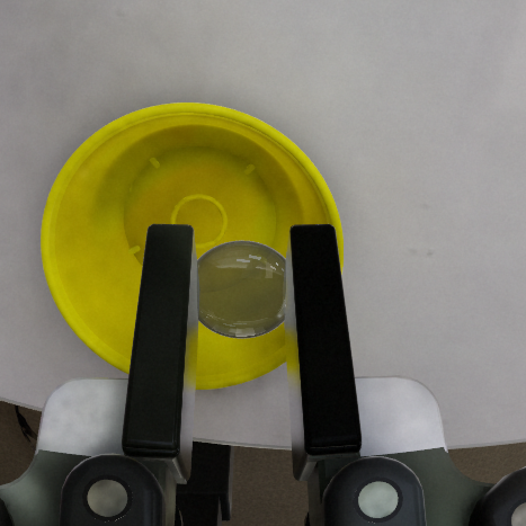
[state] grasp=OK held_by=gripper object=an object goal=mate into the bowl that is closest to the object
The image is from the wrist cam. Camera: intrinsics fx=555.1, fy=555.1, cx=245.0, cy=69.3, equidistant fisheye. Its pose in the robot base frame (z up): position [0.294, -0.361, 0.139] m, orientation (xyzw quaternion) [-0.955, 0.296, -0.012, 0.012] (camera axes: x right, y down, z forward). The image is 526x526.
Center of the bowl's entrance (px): (188, 258)
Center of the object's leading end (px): (241, 282)
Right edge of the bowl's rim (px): (333, 273)
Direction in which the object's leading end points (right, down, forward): [-0.02, -0.14, 0.99]
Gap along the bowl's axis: 6.2 mm
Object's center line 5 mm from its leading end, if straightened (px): (242, 292)
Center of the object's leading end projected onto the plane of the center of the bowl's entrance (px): (241, 271)
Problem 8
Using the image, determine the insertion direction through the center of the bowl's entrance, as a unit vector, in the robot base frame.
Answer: [0.00, 0.00, -1.00]
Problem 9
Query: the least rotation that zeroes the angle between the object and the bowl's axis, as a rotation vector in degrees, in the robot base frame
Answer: [-8, 6, 0]
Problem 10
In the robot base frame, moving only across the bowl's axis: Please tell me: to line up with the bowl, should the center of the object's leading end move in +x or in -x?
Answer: -x
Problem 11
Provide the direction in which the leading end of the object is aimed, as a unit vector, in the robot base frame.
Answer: [0.10, 0.14, -0.98]
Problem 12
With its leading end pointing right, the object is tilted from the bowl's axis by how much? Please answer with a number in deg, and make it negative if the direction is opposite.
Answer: -1
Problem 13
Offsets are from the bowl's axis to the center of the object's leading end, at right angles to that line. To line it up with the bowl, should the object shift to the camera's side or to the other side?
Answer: the camera's side
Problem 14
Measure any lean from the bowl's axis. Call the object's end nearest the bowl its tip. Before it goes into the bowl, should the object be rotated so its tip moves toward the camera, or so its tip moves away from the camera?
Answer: It should be rotated so its tip moves away from the camera.
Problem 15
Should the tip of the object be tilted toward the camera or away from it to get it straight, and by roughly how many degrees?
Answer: Away from the camera, 10°
